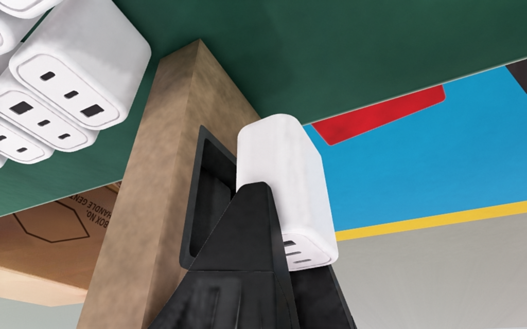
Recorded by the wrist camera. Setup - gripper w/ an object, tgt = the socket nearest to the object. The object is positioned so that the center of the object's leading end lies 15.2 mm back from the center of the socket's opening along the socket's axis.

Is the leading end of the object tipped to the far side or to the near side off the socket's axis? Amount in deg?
0.2° to the near side
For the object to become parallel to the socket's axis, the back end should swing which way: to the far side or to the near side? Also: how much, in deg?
0.2° to the near side
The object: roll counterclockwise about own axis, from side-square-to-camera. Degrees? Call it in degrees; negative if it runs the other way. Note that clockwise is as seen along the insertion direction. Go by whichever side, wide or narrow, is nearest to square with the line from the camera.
-31.2
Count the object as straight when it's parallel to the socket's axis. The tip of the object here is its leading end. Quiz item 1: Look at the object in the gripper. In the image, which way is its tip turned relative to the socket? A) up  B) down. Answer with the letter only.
B
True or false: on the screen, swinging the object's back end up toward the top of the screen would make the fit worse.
True
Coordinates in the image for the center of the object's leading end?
(255, 203)
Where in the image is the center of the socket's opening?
(229, 210)
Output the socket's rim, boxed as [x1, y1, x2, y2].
[188, 136, 254, 282]
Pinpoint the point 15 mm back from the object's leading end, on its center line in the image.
(286, 194)
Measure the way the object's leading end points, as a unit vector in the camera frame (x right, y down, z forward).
[-0.88, 0.30, 0.37]
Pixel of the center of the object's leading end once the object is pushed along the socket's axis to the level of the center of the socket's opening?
(226, 210)
